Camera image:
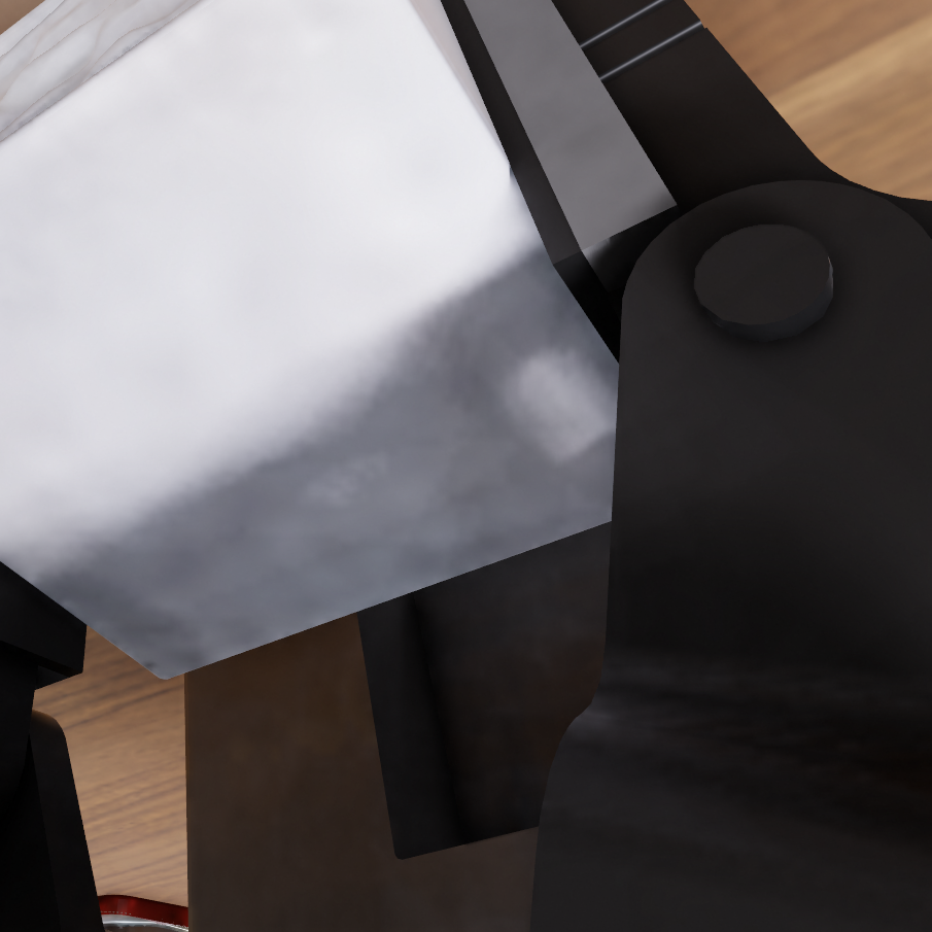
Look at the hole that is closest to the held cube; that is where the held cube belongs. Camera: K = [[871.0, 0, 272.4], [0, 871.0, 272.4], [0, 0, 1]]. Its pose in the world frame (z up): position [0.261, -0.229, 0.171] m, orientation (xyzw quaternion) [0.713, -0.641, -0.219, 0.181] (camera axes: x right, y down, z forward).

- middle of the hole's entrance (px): [546, 568]
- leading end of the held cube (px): [384, 399]
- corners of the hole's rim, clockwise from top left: [334, 470], [676, 315], [907, 736], [395, 861]
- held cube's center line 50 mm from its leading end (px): [78, 42]
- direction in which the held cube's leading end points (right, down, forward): [0.58, 0.67, 0.47]
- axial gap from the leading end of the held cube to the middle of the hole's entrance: 31.8 mm
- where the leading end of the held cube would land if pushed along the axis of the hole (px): [505, 503]
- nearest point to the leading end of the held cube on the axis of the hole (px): [423, 470]
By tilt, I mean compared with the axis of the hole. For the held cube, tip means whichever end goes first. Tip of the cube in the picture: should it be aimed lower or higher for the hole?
higher
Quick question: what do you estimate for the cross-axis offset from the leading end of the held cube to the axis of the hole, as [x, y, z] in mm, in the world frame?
[-0.4, -3.8, 9.7]
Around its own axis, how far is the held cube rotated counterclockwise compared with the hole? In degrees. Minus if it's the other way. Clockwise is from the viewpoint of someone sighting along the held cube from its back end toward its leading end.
0
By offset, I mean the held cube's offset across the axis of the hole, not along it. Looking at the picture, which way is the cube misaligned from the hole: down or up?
Up
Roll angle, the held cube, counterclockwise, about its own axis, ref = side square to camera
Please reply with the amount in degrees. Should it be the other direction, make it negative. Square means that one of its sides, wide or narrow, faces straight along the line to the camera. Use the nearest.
-24
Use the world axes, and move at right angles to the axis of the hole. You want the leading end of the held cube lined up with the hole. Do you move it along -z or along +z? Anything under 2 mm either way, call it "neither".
+z
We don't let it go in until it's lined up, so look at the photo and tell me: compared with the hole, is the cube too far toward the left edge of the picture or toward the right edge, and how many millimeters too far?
Toward the left edge, 3.7 mm
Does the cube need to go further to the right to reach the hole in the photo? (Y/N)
Y
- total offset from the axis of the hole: 10.5 mm
